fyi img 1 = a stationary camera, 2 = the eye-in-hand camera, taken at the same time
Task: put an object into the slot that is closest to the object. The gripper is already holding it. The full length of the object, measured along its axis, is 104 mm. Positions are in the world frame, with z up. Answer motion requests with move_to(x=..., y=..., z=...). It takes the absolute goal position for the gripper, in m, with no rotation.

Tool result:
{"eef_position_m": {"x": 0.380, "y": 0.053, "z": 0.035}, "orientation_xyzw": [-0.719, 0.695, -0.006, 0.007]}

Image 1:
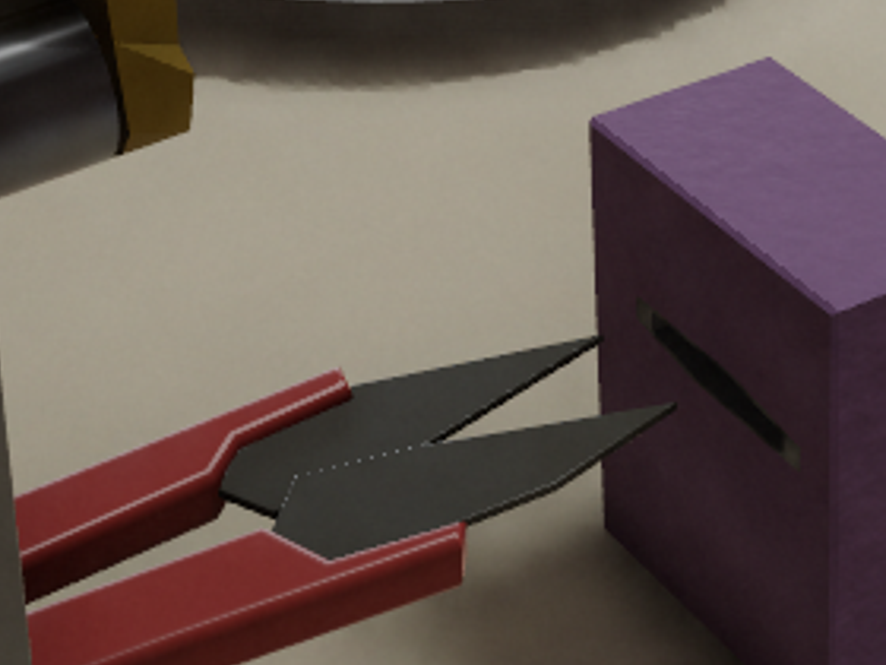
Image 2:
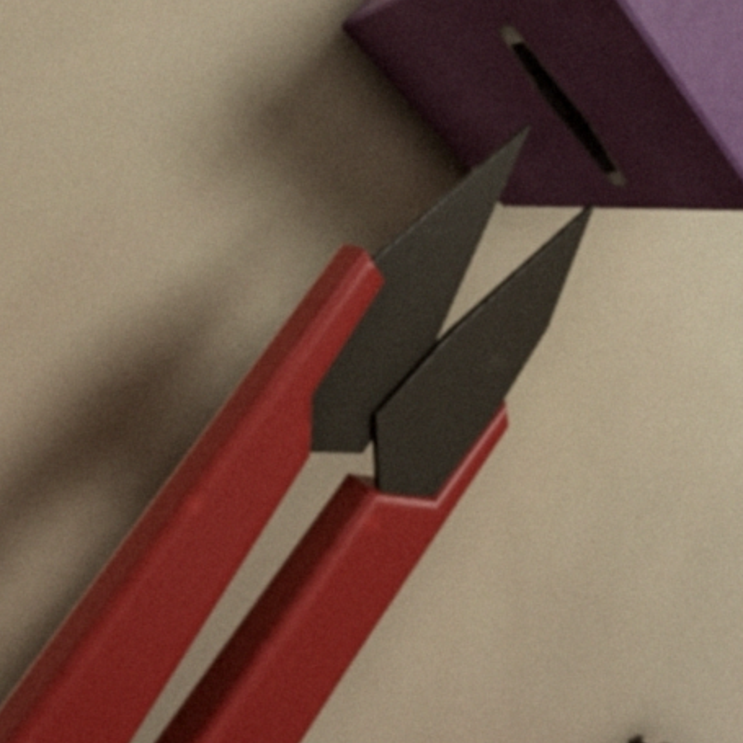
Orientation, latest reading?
[-0.719, 0.695, -0.006, 0.007]
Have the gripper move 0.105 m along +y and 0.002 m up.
move_to(x=0.380, y=0.158, z=0.037)
